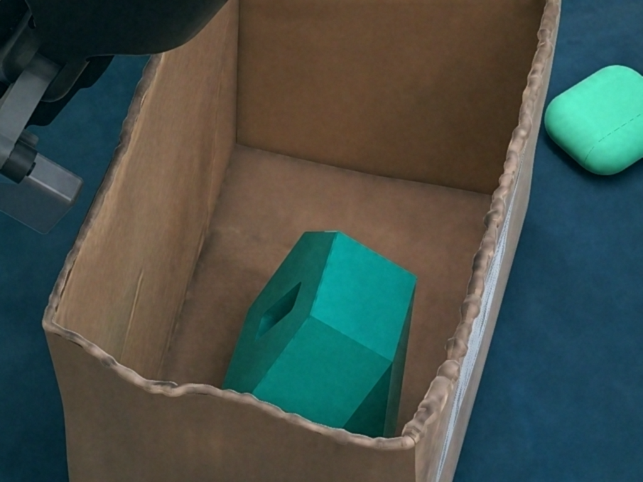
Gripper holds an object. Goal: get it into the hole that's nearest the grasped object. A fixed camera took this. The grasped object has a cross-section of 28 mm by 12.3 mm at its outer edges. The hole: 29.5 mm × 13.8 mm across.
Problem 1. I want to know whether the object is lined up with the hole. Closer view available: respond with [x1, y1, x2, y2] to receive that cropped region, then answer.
[0, 20, 380, 400]
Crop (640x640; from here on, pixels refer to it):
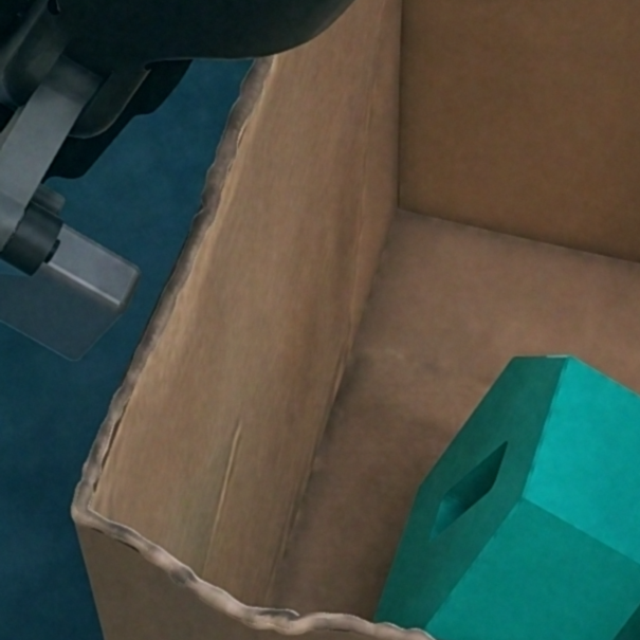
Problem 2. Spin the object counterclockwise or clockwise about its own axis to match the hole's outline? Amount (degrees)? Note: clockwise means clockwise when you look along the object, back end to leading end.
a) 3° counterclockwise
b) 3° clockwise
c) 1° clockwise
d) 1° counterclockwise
a
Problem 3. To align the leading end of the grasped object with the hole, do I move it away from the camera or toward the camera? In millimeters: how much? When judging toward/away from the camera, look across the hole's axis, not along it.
Away, 1.8 mm
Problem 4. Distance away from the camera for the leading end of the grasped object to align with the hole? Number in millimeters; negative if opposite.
1.8
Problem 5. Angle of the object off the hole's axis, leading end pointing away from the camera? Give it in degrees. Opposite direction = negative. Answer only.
-1
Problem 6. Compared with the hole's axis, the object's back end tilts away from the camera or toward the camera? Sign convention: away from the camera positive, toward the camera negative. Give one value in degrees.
1
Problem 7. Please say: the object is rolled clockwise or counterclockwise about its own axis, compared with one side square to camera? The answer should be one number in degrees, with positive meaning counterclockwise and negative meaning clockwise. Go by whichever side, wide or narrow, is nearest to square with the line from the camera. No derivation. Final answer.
33
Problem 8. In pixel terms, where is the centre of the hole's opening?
(467, 491)
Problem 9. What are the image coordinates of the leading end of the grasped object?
(111, 318)
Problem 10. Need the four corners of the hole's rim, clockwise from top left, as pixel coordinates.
(443, 495), (509, 437), (493, 487), (426, 544)
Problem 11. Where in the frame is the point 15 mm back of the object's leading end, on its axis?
(48, 282)
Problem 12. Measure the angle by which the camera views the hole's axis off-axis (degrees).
75°
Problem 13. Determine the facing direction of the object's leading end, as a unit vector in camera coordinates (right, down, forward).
[0.83, 0.49, 0.26]
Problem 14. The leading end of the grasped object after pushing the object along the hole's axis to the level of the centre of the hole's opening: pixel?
(457, 514)
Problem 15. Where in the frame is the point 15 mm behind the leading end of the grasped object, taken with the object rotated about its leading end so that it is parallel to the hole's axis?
(48, 282)
